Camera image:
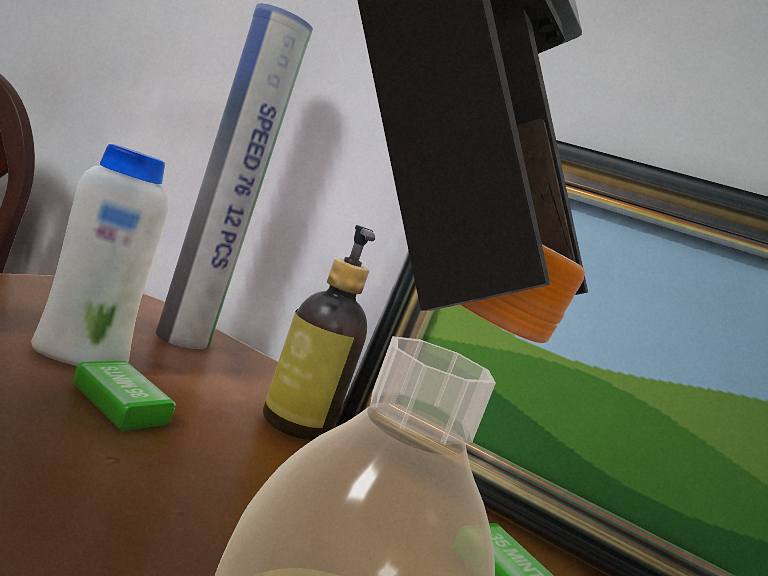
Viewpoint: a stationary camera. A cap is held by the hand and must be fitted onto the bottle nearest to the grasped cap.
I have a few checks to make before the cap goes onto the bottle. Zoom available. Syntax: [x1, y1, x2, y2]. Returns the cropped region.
[340, 260, 600, 520]
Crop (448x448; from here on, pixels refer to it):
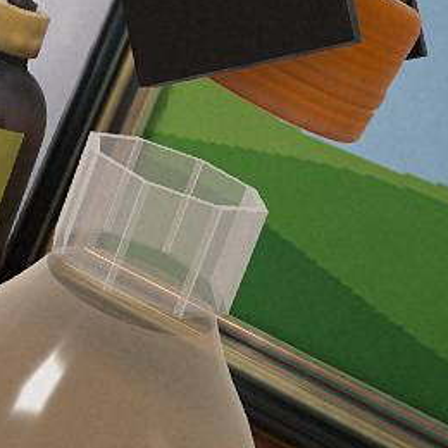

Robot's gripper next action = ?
Tilt the cap's back end 9 degrees left and 3 degrees away from the camera, pivoting on its lower end. Move the cap 5.3 mm left and 4.2 mm towards the camera. Then guide it straight on.
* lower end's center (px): (251, 81)
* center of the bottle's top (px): (176, 170)
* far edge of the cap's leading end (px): (256, 66)
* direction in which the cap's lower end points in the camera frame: [-0.46, 0.86, 0.21]
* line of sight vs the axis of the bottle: 77 degrees
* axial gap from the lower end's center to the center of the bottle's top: 14.4 mm
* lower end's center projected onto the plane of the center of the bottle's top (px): (214, 178)
